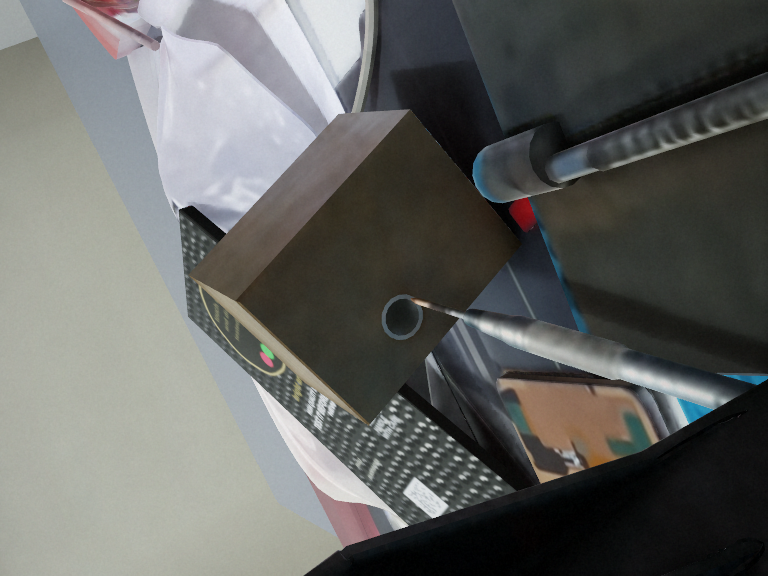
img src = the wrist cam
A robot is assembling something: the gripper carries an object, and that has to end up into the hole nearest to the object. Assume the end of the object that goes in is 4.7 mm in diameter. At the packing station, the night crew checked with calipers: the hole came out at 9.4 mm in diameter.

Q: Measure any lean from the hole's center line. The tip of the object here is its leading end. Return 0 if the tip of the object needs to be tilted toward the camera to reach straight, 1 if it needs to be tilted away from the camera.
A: 1

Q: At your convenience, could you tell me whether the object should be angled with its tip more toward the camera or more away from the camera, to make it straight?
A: Away

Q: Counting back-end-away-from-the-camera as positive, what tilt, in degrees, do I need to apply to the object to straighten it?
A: -5 degrees

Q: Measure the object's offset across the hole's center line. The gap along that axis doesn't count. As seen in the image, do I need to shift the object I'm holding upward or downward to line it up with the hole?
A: downward

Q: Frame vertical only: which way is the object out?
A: Toward the top
